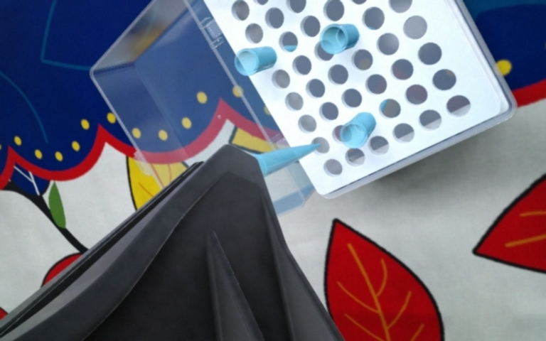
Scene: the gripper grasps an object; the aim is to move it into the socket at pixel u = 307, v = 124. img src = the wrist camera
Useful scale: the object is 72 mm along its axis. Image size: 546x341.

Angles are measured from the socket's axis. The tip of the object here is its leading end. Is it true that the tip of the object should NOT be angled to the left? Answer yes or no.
no
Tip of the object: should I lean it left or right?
Left.
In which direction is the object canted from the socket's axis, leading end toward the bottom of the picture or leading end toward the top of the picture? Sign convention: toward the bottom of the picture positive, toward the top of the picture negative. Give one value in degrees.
8
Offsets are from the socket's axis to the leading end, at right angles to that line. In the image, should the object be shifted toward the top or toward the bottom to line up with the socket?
Toward the top
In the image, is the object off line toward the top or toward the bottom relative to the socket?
Toward the bottom
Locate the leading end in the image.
x=318, y=145
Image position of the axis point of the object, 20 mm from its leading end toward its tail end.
x=298, y=152
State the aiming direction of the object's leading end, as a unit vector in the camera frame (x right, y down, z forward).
[0.45, -0.18, 0.87]
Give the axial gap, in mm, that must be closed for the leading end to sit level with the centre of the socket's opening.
6 mm
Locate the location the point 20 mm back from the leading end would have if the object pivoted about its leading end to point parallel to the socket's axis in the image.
x=301, y=160
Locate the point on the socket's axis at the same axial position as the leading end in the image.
x=301, y=128
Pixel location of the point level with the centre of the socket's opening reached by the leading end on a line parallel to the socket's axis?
x=323, y=141
